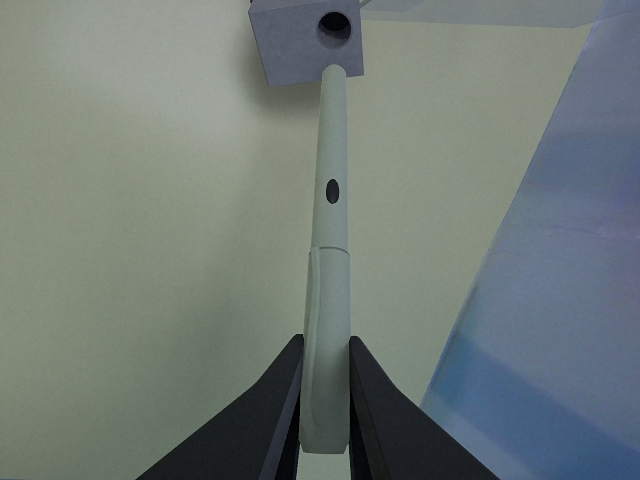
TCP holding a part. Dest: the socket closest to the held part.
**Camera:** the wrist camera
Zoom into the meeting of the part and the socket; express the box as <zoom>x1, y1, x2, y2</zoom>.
<zoom>250, 0, 440, 190</zoom>
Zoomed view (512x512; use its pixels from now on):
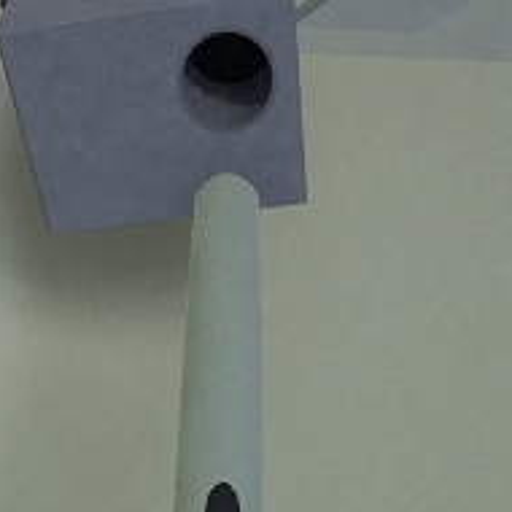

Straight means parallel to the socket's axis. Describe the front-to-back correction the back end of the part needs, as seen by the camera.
Leaning toward the camera

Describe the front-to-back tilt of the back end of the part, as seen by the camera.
Leaning away from the camera

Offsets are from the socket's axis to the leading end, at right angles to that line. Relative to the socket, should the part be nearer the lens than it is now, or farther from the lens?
Nearer

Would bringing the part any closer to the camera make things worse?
No

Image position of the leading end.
[227, 194]

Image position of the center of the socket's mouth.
[226, 81]

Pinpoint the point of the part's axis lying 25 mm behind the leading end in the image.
[223, 313]

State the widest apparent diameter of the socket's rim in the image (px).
97

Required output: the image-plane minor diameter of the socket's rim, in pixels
91

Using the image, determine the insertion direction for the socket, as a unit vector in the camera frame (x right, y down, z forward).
[0.04, -0.77, 0.63]

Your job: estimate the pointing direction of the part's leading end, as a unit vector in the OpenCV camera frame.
[0.04, -0.89, 0.45]

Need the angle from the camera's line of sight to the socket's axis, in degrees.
22

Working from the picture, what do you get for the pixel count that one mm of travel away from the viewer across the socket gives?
6.3

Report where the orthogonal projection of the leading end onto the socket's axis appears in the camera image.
[223, 157]

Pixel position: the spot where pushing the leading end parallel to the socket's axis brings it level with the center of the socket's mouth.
[230, 116]
